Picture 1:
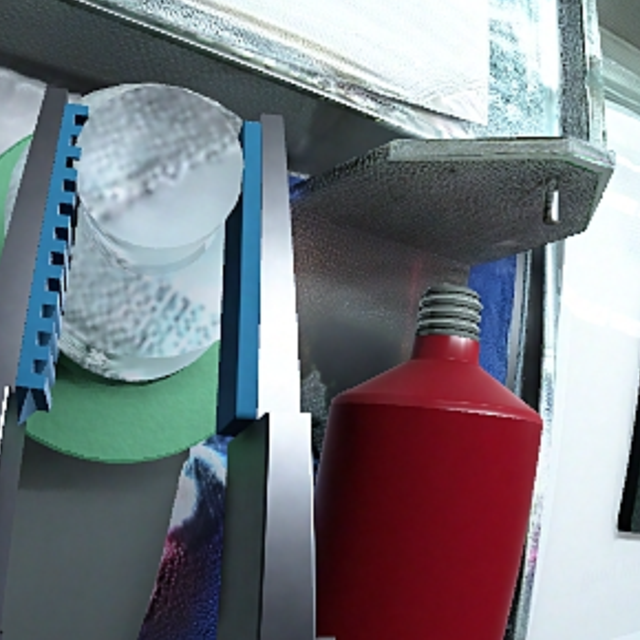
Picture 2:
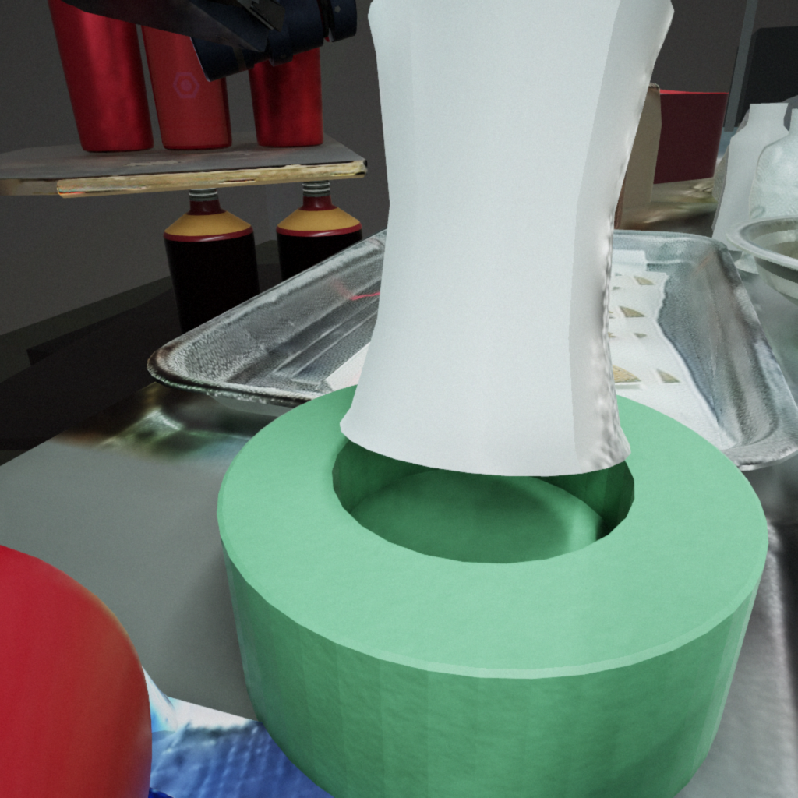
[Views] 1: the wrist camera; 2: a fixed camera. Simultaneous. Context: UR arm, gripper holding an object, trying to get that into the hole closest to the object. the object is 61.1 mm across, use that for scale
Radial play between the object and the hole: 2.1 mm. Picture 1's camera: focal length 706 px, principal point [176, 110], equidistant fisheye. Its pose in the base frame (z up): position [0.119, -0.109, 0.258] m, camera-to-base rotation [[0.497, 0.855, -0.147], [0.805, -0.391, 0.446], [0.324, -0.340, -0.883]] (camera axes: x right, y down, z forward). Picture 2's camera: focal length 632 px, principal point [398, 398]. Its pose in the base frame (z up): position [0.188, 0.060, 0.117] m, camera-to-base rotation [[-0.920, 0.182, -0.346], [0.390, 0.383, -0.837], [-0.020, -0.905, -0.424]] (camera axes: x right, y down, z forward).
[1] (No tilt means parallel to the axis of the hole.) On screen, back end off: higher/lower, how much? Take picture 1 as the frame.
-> Higher, 8°

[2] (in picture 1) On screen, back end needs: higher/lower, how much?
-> Lower, 8°

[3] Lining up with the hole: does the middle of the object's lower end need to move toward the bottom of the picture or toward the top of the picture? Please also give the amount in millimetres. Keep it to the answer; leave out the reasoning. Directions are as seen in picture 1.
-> 0.2 mm down

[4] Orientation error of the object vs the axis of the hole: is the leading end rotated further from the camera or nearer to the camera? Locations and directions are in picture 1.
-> Further

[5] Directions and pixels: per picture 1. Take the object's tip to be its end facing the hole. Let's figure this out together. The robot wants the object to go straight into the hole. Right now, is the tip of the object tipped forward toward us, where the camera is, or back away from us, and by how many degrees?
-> Back away from us, 11 degrees.

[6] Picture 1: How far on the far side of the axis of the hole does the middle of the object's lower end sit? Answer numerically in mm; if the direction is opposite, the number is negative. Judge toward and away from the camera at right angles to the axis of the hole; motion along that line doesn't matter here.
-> -0.1
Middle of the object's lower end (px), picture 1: [133, 280]
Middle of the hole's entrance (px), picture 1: [126, 283]
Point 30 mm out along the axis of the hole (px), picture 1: [154, 271]
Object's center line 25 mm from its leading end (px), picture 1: [136, 265]
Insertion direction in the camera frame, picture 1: [-0.32, 0.34, 0.88]
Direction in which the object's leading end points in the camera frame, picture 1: [-0.09, 0.39, 0.91]
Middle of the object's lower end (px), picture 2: [481, 429]
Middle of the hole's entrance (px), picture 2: [479, 466]
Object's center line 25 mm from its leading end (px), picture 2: [491, 313]
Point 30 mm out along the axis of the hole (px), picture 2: [484, 339]
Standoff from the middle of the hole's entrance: 9.3 mm
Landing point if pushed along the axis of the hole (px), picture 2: [480, 466]
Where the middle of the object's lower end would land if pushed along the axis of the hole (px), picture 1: [125, 283]

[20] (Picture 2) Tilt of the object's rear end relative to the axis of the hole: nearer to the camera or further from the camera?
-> Further

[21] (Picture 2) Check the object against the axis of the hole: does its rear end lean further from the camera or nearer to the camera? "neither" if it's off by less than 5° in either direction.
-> Further
